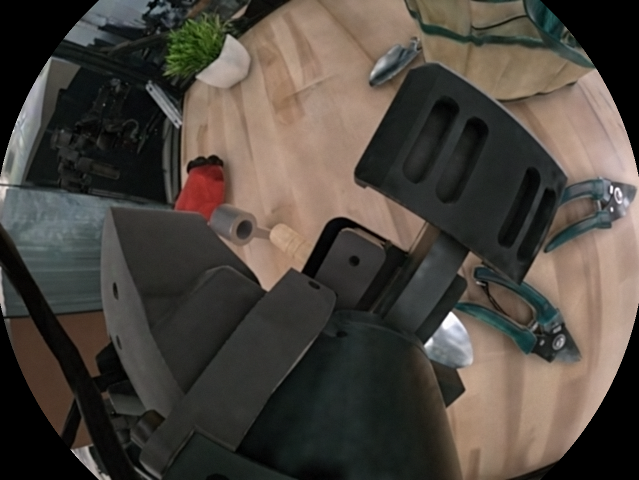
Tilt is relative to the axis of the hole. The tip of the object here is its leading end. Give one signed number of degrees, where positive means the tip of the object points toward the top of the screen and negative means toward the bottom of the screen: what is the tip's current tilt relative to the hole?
11

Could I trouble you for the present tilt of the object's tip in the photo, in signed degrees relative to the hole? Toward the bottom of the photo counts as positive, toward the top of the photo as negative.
-11°

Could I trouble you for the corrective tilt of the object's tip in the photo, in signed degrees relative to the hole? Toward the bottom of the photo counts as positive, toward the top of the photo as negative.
+11°

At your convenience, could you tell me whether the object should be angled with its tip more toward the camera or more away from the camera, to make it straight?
Away

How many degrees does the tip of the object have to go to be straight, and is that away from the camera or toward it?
7°, away from the camera

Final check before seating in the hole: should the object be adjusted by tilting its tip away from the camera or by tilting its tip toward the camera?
It should be adjusted by tilting its tip 7° away from the camera.

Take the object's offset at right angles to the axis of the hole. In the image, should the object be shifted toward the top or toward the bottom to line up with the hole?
Toward the bottom

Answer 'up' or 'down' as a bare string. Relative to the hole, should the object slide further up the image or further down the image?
down

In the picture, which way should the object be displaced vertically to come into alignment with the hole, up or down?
Down
